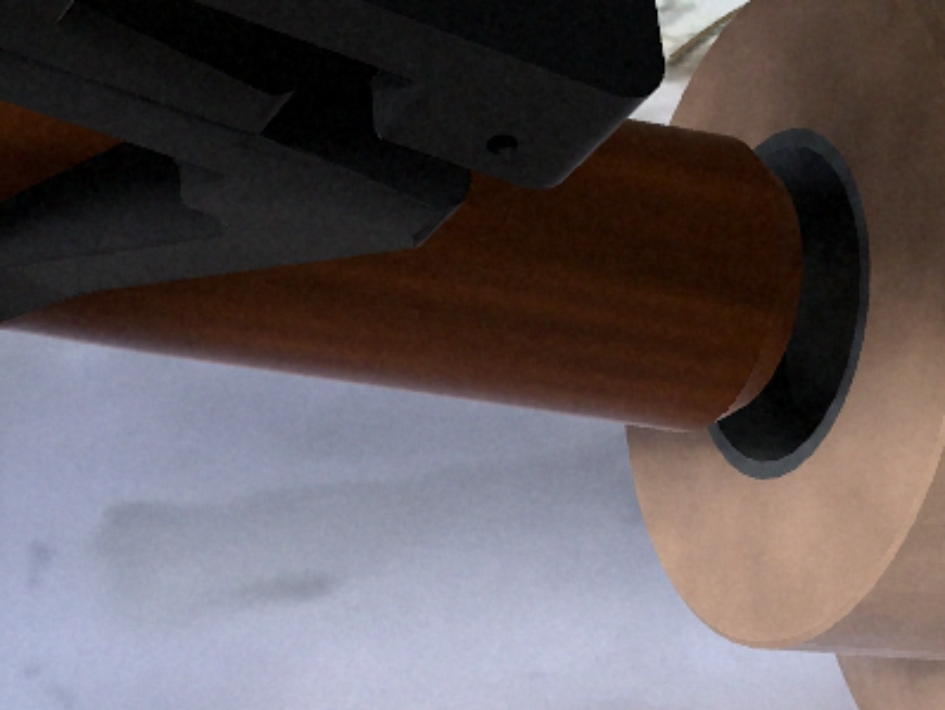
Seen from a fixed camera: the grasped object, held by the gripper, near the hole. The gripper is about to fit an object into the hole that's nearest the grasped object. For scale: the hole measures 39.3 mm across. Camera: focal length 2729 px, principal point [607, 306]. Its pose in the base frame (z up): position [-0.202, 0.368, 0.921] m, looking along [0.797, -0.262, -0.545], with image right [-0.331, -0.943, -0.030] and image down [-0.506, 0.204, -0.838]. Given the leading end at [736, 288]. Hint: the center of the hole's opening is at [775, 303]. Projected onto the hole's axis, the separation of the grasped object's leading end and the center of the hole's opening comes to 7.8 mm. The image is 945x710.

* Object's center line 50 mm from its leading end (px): [356, 228]
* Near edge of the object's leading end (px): [803, 297]
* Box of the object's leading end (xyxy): [671, 158, 806, 418]
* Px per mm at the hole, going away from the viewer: 4.0
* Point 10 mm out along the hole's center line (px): [705, 294]
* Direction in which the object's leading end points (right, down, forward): [0.88, 0.13, 0.45]
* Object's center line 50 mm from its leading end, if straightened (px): [352, 240]
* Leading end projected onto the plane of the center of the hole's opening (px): [791, 295]

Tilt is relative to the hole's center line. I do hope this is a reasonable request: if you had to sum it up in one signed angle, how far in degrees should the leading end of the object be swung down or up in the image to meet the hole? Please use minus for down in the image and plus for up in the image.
+2°

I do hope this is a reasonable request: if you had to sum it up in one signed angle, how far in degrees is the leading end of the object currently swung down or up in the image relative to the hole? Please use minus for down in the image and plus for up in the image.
-2°

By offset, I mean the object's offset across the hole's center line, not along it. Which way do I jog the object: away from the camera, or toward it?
away

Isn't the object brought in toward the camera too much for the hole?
Yes

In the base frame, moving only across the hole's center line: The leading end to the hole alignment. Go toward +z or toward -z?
-z

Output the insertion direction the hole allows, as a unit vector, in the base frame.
[0.00, -0.93, -0.36]

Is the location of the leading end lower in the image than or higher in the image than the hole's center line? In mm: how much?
Higher, 1 mm

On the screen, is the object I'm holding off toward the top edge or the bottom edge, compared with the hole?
top

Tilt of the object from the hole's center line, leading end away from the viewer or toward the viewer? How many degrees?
Away, 1°

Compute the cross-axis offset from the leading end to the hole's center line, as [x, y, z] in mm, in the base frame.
[2.8, 1.0, -2.5]
